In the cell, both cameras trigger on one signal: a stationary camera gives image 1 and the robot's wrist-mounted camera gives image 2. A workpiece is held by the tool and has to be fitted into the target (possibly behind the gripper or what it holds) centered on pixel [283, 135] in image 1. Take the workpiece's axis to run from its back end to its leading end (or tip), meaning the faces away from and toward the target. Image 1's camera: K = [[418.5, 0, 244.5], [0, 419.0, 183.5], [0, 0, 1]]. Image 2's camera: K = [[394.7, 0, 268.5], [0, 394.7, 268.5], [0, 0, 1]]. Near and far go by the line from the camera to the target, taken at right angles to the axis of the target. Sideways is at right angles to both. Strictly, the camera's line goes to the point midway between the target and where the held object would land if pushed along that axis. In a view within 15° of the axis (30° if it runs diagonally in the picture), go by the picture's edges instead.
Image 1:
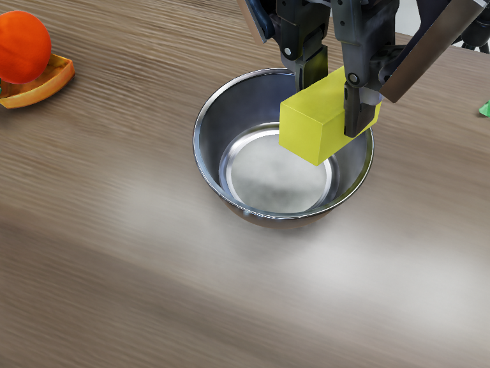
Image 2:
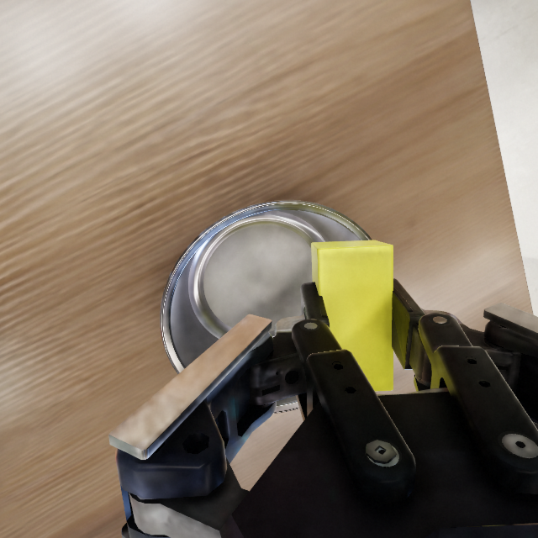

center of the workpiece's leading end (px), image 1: (328,133)
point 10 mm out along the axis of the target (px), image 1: (284,126)
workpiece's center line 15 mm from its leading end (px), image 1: (331,112)
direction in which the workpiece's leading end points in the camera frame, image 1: [0.02, 0.72, 0.69]
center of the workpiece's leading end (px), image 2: (344,304)
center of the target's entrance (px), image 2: (282,318)
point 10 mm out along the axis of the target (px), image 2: (288,327)
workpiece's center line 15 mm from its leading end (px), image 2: (350,313)
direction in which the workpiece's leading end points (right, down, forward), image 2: [0.01, -0.16, 0.99]
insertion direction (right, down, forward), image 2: [-0.22, -0.35, 0.91]
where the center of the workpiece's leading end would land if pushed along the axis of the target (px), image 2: (332,291)
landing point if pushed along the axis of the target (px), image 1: (324,147)
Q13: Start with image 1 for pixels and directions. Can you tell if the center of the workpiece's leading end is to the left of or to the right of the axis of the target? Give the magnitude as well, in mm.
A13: right, 27.9 mm
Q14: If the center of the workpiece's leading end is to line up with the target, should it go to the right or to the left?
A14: left
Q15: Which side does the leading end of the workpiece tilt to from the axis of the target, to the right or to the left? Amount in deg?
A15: right, 4.0 deg
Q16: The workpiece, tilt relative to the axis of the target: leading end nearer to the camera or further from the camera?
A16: nearer
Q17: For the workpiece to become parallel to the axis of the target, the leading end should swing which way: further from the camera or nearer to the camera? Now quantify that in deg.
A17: further, 17.0 deg
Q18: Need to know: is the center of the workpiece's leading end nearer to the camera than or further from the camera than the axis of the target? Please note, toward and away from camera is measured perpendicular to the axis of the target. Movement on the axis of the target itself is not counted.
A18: nearer
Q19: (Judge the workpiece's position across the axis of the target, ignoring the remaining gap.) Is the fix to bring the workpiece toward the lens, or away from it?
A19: Away from the lens, 4.2 mm.
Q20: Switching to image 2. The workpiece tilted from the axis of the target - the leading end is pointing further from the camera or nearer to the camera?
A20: further
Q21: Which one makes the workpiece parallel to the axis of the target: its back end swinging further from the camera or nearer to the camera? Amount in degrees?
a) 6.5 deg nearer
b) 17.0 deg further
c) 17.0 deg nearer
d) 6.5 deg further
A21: b
